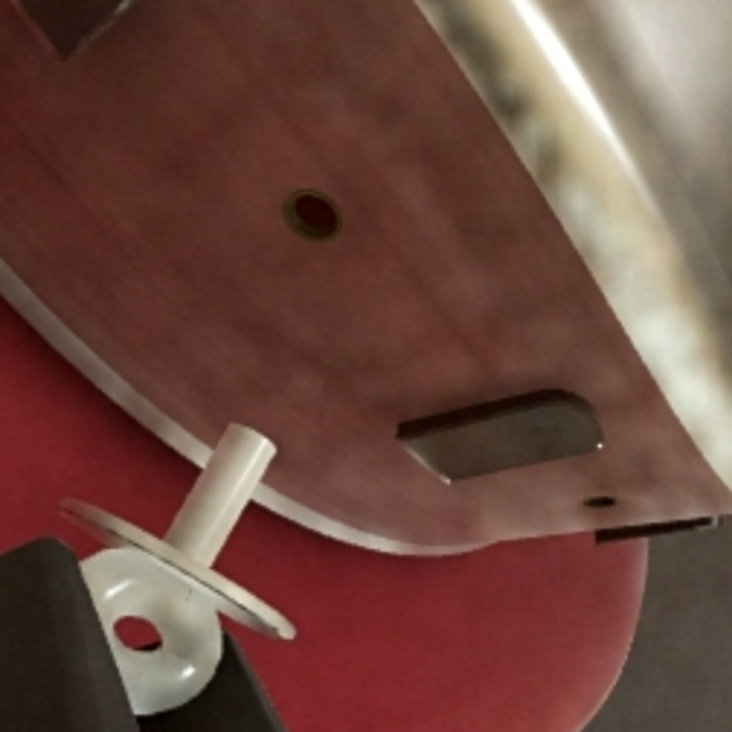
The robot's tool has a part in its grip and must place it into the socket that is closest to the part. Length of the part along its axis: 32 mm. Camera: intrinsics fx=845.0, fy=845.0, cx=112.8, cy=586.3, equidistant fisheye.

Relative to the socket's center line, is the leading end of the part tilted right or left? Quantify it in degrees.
3° right
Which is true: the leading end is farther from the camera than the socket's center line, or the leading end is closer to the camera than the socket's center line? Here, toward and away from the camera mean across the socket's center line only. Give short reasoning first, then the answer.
Leading end at (252, 437), socket at (311, 217)
Gap along the axis ≈ 33.0 mm
Pushed straight in, it lands at (341, 251)
Its miss has a component of 17.1 px farther from the camera
Scale that way ≈ 5.94 px/mm
Offset = 17.1 / 5.94 = 2.9 mm
Answer: farther
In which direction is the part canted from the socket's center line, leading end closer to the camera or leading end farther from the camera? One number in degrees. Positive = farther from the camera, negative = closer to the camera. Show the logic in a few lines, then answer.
If it were straight, the part would be seen about 54° from end-on
It's seen about 76° from end-on
Its rear end leans 76 - 54 = 22° farther from the camera, so its leading end points closer to the camera
Answer: -22
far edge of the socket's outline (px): (303, 234)
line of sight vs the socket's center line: 39°
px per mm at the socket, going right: 8.1
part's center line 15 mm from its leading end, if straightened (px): (195, 552)
